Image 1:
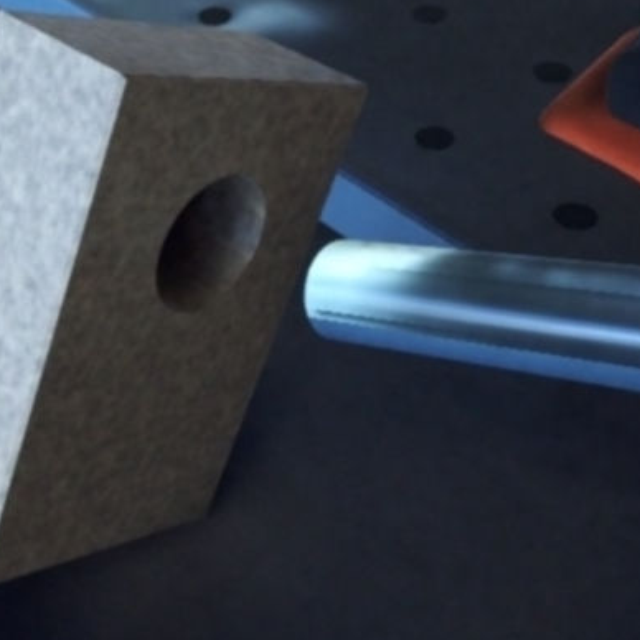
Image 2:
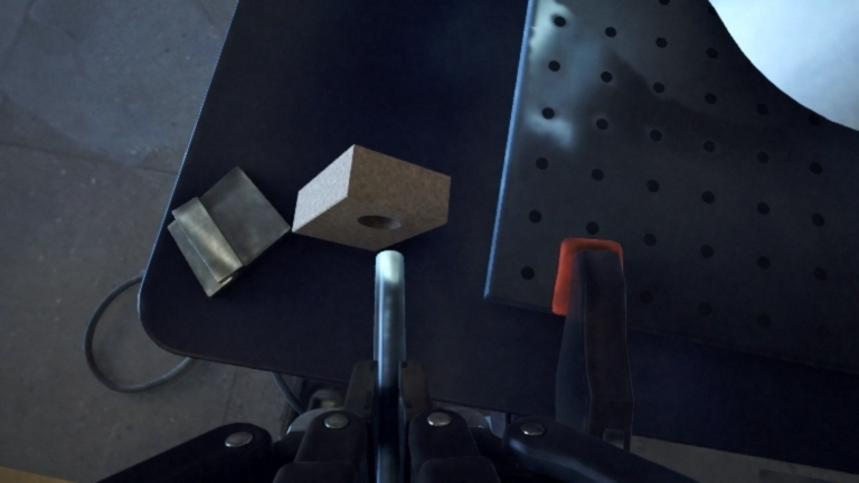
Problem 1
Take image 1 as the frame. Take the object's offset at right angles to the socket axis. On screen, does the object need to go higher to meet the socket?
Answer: No

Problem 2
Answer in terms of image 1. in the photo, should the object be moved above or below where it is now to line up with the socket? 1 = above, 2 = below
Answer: 2

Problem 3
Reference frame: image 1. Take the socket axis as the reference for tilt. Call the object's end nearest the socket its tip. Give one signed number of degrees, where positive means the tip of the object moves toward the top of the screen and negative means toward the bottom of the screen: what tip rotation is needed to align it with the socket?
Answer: 18

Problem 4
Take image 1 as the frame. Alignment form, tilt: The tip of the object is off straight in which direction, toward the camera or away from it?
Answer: The tip is off straight by 13° away from the camera.

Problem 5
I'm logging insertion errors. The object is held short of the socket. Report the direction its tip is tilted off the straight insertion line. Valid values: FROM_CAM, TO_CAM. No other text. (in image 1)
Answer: FROM_CAM

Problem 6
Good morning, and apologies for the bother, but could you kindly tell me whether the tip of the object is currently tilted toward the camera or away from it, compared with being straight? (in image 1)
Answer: Away

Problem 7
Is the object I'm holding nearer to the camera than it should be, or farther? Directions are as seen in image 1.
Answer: It's farther than it should be.

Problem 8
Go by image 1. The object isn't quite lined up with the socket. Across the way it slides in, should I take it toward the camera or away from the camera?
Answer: toward

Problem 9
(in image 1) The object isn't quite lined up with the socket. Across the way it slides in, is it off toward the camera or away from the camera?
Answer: away
